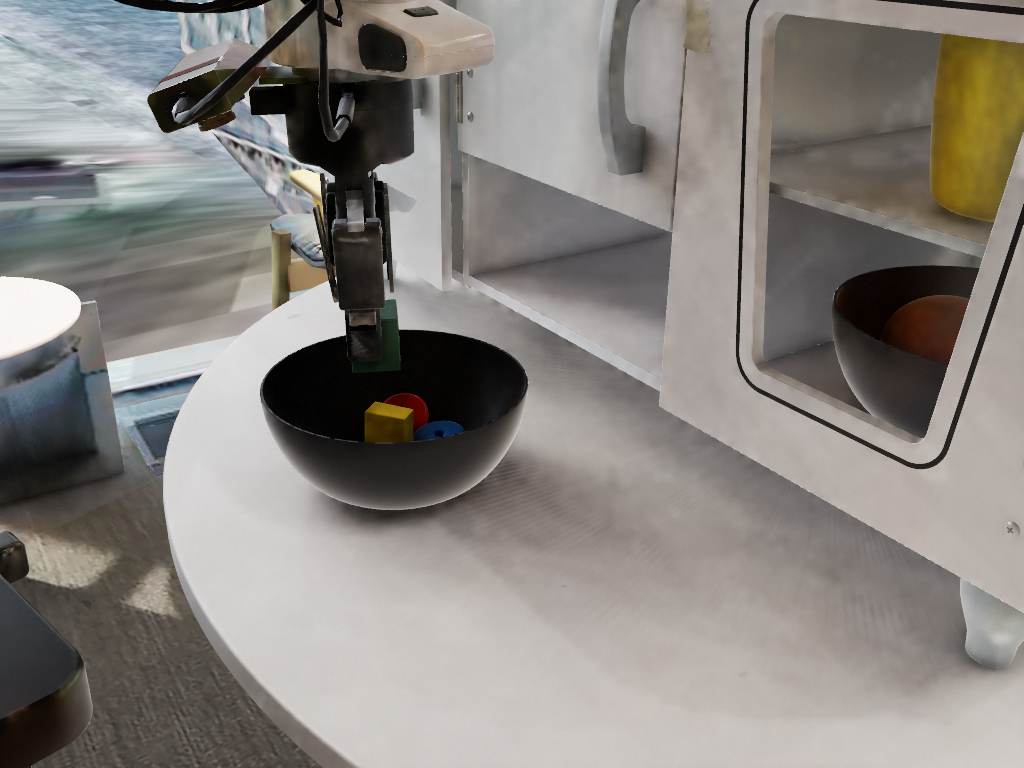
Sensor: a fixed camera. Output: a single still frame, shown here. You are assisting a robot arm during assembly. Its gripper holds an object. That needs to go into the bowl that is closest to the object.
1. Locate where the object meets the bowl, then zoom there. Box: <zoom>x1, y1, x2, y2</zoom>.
<zoom>190, 120, 690, 620</zoom>
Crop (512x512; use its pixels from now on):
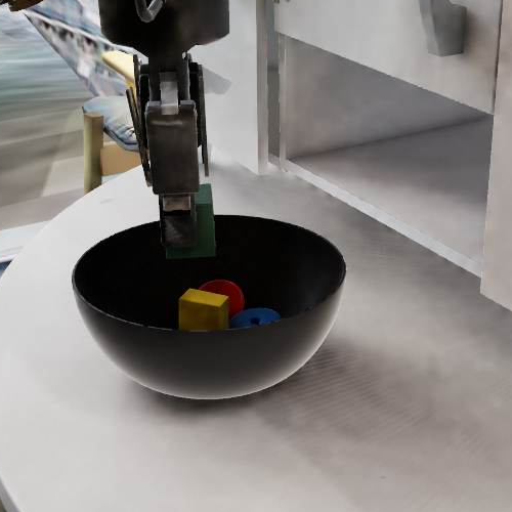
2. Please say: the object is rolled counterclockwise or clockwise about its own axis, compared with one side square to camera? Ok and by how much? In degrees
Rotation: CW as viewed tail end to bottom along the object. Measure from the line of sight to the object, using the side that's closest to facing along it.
0°
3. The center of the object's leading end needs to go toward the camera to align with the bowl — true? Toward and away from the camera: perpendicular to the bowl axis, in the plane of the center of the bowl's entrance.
yes
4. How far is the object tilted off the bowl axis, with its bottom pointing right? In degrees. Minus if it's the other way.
1
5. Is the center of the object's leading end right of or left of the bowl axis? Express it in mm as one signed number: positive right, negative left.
-12.0
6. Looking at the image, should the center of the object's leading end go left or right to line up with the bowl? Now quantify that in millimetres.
12.0 mm right
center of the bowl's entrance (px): (210, 266)
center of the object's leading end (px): (190, 246)
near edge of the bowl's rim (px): (214, 329)
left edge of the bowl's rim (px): (75, 272)
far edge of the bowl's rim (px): (207, 215)
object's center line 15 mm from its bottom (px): (189, 224)
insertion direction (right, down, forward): [-0.01, 0.90, 0.43]
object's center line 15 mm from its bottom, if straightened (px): (189, 224)
